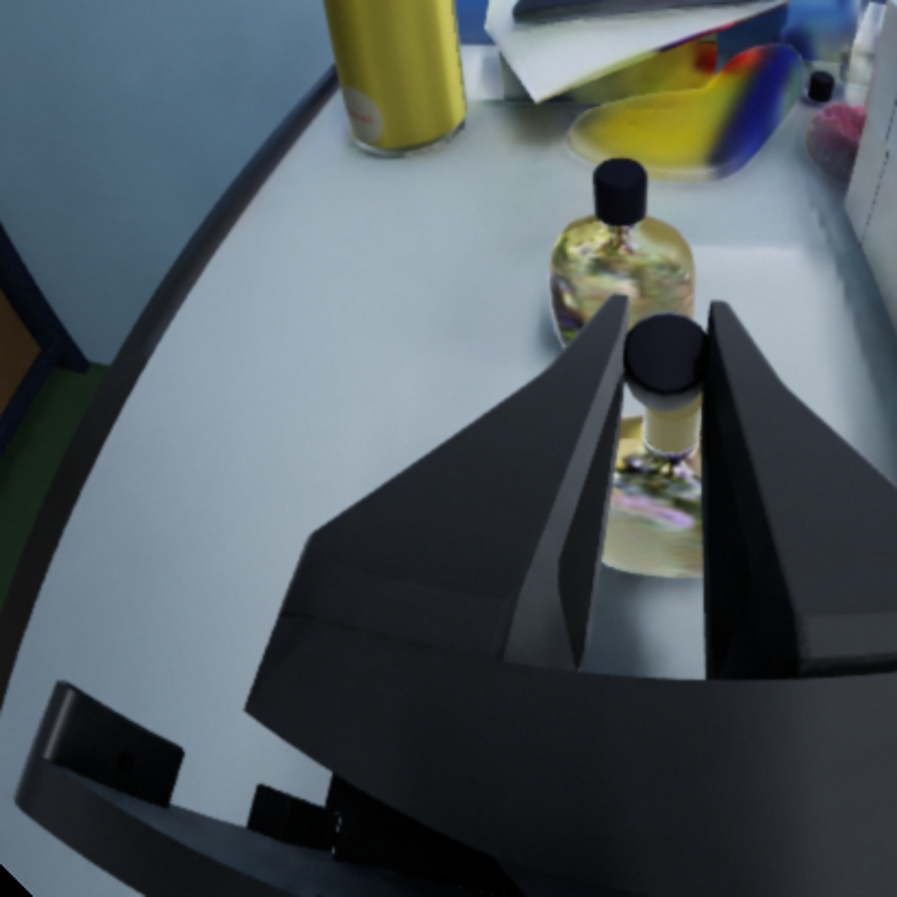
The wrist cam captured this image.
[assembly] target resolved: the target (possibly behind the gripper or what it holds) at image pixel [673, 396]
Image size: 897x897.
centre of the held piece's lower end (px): [665, 372]
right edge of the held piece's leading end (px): [706, 374]
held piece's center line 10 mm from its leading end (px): [666, 358]
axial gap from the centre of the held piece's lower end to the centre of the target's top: 6.7 mm
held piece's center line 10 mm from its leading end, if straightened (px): [666, 337]
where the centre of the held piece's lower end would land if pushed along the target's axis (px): [664, 393]

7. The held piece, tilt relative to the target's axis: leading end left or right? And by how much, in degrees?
left, 1 degree

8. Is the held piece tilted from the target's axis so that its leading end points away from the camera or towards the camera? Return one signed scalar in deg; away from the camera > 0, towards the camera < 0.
24

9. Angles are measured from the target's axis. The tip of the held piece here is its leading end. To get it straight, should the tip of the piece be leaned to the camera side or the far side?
Lean it 24° to the camera side.
